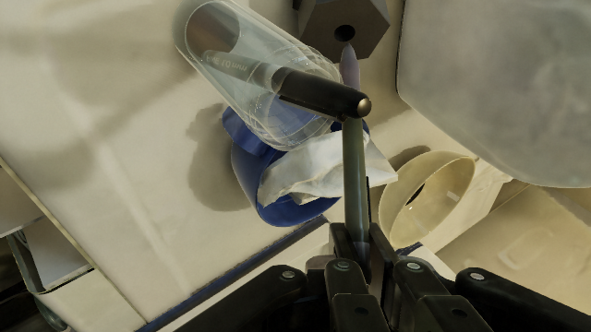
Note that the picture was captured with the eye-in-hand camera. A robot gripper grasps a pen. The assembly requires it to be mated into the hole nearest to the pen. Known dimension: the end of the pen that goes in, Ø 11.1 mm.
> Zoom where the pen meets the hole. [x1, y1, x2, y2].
[290, 10, 400, 120]
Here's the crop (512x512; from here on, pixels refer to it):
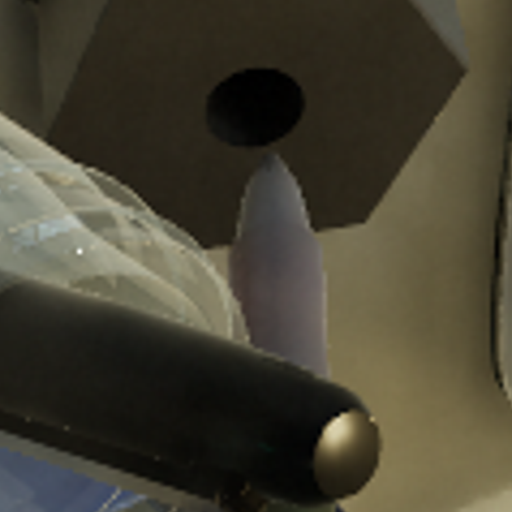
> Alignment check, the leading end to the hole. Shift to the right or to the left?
left
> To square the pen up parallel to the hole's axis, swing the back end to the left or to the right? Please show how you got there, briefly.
Leading end at (270, 160)
20 mm back along its center line: (276, 286)
If it were straight, that would be at (287, 284)
The difference has a component of 11.3 px to the left
At about 8.89 px/mm, that's 11.3 / 8.89 = 1.3 mm
Its back end leans asin(1.3 / 20) = 4° that way, so its leading end points to the right
Final answer: right
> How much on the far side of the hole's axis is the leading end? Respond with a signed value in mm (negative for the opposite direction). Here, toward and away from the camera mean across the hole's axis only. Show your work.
Leading end at (270, 160), hole at (254, 108)
Gap along the axis ≈ 17.1 mm
Pushed straight in, it lands at (256, 64)
Its miss has a component of 43.1 px nearer to the camera
Scale that way ≈ 6.32 px/mm
Offset = 43.1 / 6.32 = 6.8 mm
Final answer: -6.8
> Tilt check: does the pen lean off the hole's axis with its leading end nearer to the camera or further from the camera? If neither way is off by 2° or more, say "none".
none
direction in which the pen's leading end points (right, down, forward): [0.03, -0.88, 0.48]
